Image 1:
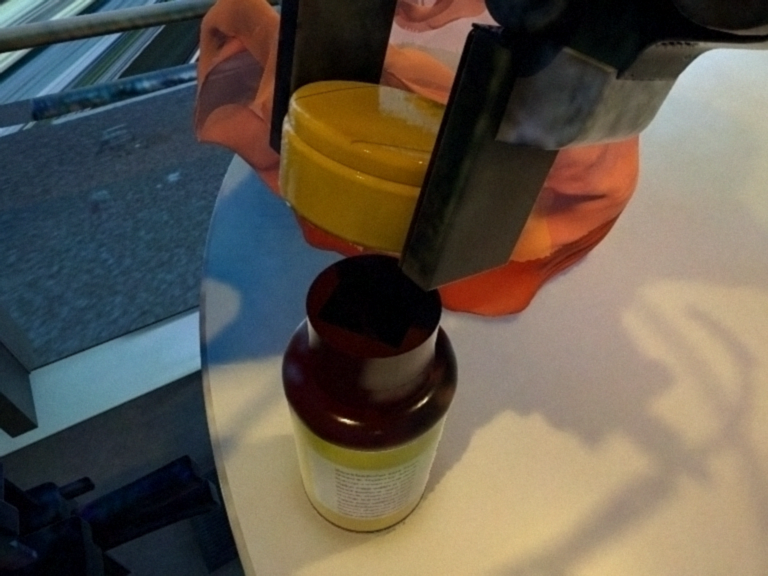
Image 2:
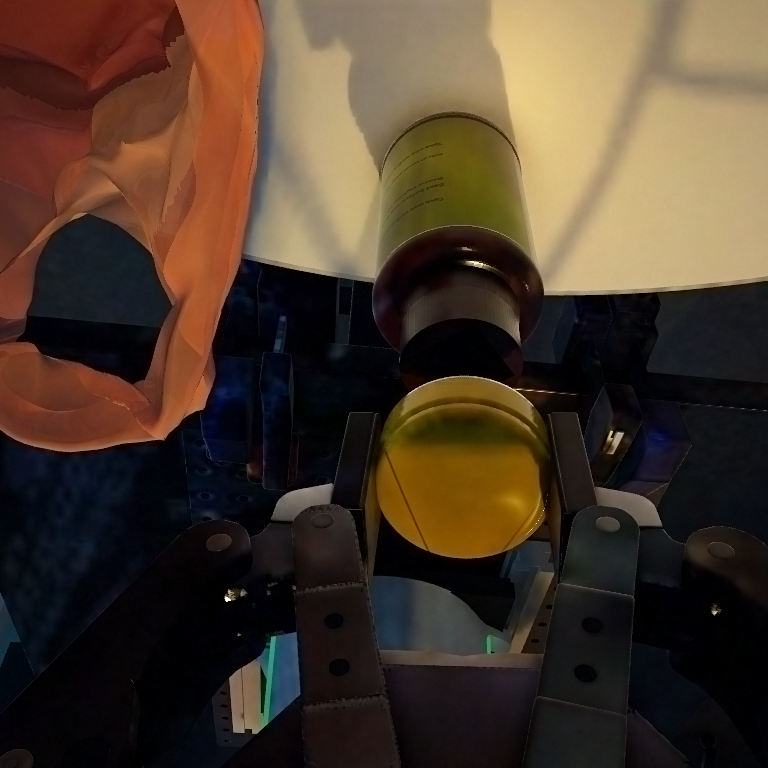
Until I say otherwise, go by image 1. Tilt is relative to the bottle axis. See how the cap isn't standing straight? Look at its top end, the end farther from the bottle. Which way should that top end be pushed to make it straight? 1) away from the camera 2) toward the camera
2
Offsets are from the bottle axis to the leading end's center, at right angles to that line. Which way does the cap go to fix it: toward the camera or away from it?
Toward the camera, 1 mm.
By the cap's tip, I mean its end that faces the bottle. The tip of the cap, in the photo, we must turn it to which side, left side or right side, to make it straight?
right
